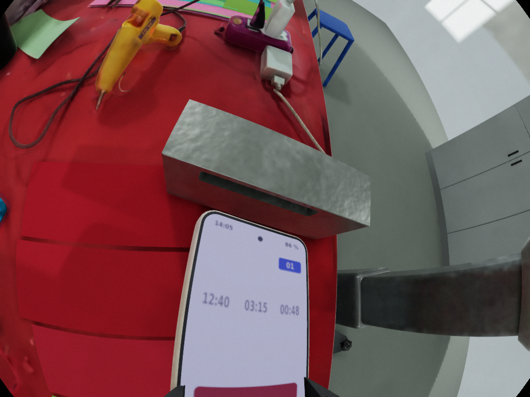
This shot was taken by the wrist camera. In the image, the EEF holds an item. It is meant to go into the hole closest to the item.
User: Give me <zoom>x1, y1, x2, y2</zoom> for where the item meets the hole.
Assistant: <zoom>130, 87, 440, 397</zoom>
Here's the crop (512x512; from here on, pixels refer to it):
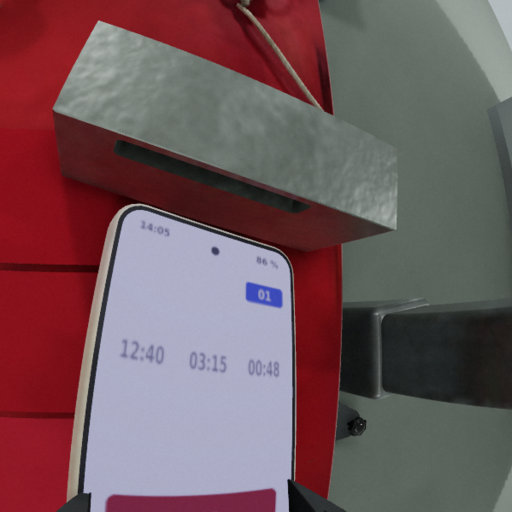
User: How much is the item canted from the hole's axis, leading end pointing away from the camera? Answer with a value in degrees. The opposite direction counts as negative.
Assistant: 15
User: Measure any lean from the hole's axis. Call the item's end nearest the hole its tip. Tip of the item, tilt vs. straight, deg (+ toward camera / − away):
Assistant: -15°
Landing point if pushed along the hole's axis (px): [219, 187]
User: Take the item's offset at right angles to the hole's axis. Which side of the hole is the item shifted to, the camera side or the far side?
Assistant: The far side, 7.0 mm.
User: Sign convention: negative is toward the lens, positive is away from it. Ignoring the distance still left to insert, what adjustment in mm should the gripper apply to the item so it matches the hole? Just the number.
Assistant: -7.0
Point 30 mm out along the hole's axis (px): [199, 253]
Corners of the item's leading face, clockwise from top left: [134, 198], [284, 248], [271, 256], [125, 209]
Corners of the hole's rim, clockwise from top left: [116, 138], [313, 206], [294, 214], [112, 153]
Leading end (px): [210, 231]
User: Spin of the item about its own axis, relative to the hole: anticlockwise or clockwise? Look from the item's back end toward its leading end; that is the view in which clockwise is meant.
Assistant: Clockwise
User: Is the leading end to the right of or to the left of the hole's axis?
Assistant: Right
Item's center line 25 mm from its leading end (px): [206, 290]
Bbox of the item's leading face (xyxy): [125, 198, 284, 256]
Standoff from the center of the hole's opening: 19.1 mm
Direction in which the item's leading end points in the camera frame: [0.05, -0.81, 0.58]
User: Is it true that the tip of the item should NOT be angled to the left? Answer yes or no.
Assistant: yes
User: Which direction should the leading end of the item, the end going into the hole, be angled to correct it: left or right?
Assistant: right
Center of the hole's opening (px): [215, 180]
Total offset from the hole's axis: 7.3 mm
